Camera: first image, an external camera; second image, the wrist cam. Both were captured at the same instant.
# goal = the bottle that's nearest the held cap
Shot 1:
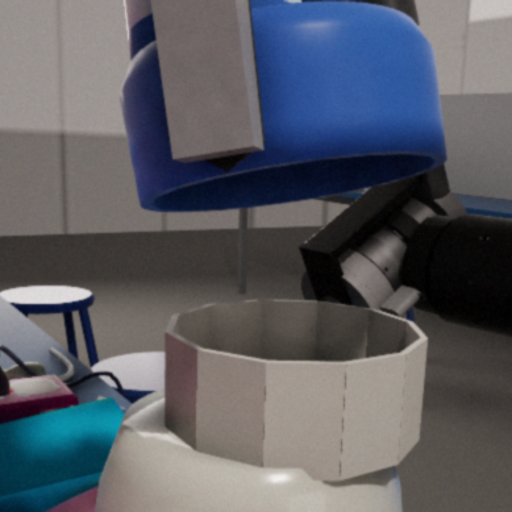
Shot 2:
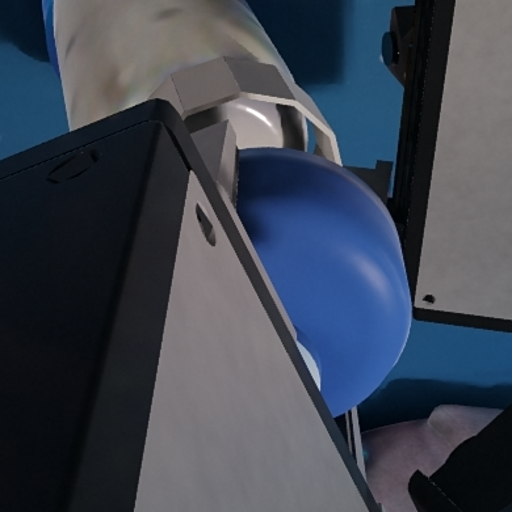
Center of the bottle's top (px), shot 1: (296, 326)
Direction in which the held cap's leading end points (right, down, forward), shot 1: [0.15, 0.99, 0.05]
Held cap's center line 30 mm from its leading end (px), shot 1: (270, 32)
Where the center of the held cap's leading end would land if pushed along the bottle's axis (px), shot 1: (289, 328)
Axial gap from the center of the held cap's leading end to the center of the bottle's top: 29.0 mm
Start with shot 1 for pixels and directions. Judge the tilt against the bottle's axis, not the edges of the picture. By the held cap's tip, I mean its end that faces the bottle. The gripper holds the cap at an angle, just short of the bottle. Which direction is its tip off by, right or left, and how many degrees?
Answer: Right, 11 degrees
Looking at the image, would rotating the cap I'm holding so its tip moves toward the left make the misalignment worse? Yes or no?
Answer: No
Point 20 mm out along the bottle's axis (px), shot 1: (300, 230)
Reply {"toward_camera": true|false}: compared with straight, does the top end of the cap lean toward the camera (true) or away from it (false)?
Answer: {"toward_camera": false}
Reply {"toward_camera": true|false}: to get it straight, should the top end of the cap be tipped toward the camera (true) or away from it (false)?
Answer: {"toward_camera": true}
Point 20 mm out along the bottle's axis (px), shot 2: (259, 235)
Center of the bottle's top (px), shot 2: (241, 192)
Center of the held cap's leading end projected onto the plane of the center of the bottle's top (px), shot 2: (242, 200)
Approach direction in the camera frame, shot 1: [-0.05, 0.97, 0.23]
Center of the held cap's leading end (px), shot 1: (294, 185)
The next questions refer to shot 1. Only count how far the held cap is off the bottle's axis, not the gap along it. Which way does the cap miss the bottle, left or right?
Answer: left
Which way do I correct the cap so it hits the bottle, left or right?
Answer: right
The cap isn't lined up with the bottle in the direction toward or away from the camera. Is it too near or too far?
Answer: Too near
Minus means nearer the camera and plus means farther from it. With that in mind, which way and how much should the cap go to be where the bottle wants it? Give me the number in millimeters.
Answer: +1.9 mm
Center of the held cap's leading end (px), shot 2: (268, 264)
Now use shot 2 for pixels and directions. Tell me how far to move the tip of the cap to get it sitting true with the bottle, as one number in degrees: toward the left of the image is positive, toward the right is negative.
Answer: 14°
